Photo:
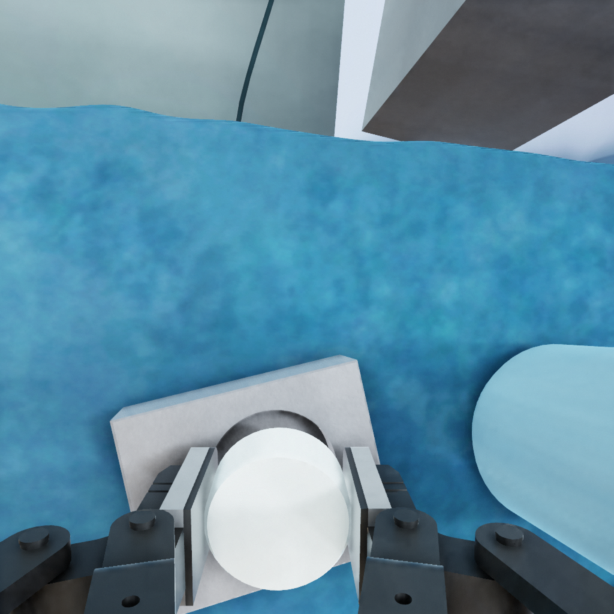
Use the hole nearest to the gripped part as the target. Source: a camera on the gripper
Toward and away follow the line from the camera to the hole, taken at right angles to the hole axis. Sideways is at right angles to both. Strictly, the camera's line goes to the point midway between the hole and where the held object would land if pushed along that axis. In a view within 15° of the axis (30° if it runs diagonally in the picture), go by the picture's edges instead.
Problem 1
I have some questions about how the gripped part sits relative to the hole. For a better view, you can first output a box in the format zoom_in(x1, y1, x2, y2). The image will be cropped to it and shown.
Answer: zoom_in(160, 370, 400, 610)
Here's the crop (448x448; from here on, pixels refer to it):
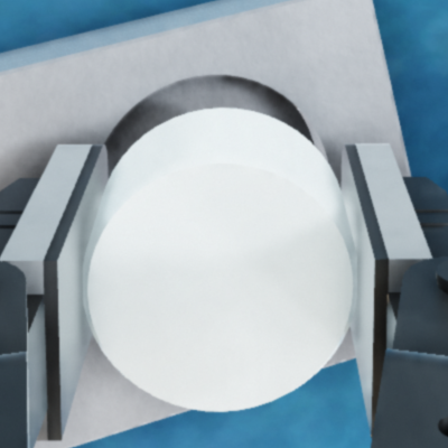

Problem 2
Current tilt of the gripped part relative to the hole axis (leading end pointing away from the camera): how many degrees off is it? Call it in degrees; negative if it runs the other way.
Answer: -6

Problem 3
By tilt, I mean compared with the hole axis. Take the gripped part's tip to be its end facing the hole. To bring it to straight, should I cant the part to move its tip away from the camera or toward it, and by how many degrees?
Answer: Tip away from the camera, 6°

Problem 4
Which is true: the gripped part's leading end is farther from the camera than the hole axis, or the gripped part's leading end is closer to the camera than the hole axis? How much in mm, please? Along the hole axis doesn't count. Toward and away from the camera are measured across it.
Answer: 0 mm
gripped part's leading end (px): (222, 226)
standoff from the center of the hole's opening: 13 mm
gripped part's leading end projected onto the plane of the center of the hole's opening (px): (212, 200)
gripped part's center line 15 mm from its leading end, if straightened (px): (236, 263)
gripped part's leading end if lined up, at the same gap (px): (222, 222)
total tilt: 12 degrees
